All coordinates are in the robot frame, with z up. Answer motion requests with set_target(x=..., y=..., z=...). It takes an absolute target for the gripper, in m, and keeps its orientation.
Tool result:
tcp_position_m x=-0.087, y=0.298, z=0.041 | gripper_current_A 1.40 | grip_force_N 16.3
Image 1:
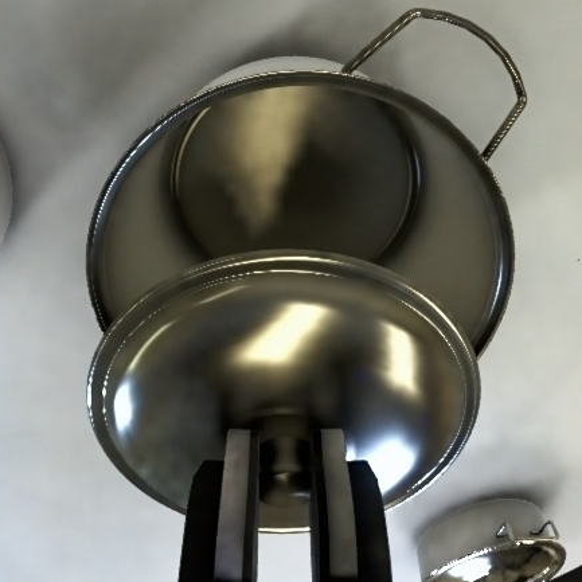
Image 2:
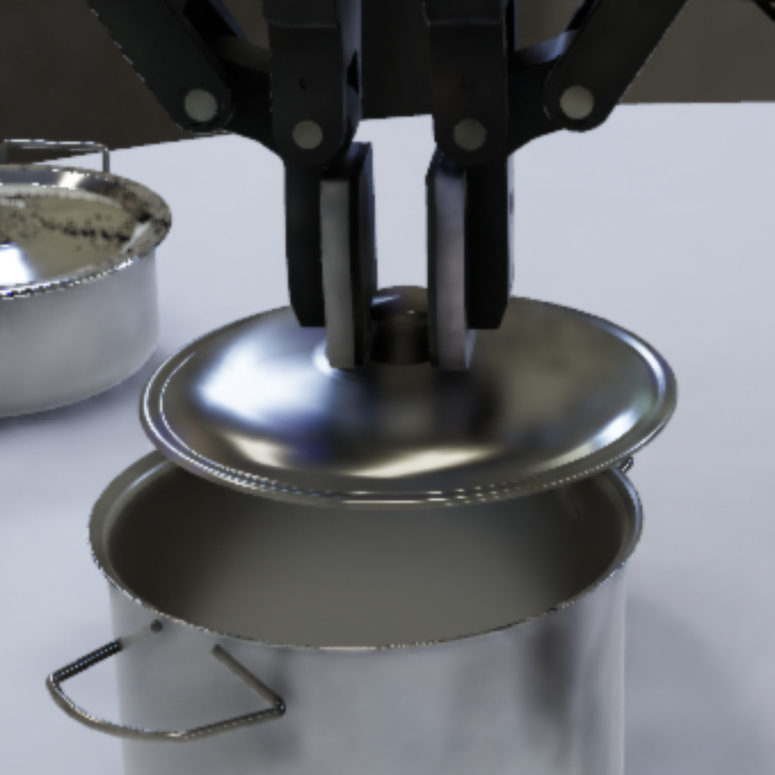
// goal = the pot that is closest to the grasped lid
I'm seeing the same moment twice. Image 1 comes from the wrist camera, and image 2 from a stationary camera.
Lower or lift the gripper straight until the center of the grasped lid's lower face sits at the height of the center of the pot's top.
set_target(x=-0.087, y=0.298, z=0.033)

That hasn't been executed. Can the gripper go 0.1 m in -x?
set_target(x=-0.187, y=0.298, z=0.041)
